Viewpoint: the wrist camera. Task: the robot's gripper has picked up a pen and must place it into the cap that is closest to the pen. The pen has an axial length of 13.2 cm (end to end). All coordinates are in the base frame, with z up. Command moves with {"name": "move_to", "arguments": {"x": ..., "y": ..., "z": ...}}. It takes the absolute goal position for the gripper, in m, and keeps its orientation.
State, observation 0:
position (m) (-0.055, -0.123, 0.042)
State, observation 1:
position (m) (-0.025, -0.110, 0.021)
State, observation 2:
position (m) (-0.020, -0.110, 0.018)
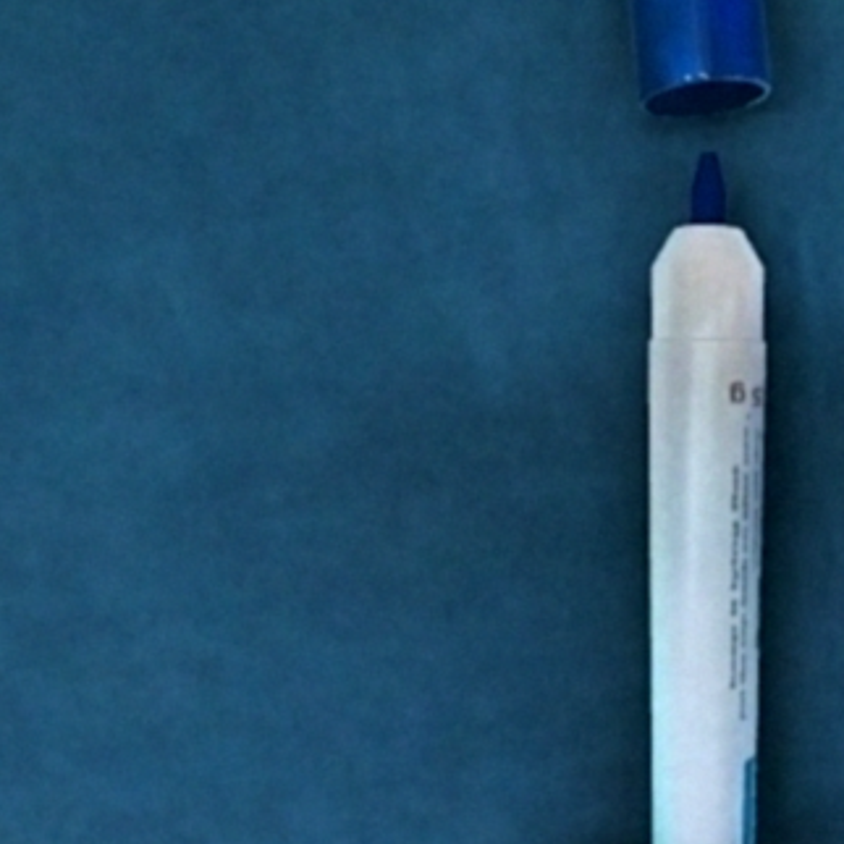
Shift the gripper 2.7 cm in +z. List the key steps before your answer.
Now at (-0.020, -0.110, 0.018)
Move by (0.000, 0.000, 0.027)
x: -0.020 + 0.000 = -0.020
y: -0.110 + 0.000 = -0.110
z: 0.018 + 0.027 = 0.045
So: {"name": "move_to", "arguments": {"x": -0.020, "y": -0.110, "z": 0.045}}
